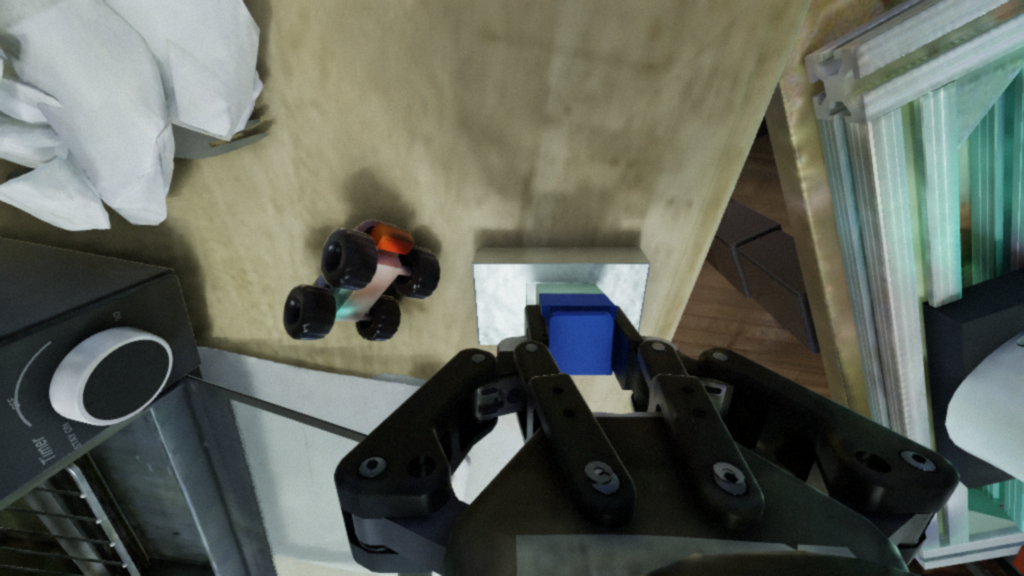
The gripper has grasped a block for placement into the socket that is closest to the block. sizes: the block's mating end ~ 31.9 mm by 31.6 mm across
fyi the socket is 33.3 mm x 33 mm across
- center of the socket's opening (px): [555, 308]
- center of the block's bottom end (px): [564, 312]
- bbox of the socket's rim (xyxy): [525, 281, 587, 333]
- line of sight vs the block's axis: 19°
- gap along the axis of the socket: 7.5 mm
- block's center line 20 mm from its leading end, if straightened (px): [568, 333]
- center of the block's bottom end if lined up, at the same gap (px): [556, 315]
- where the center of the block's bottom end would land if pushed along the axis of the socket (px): [563, 305]
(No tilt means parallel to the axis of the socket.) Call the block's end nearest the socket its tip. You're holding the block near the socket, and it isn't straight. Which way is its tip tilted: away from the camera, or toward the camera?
away
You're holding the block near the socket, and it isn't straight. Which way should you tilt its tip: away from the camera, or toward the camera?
toward
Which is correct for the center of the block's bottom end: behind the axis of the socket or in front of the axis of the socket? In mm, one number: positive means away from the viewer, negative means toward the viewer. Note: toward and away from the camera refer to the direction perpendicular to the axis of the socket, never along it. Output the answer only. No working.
-1.6
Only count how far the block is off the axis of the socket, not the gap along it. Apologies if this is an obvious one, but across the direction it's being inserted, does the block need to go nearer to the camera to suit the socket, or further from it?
further
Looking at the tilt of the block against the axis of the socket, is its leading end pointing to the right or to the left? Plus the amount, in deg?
6° left
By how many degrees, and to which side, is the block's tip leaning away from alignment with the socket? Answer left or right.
6 degrees, left
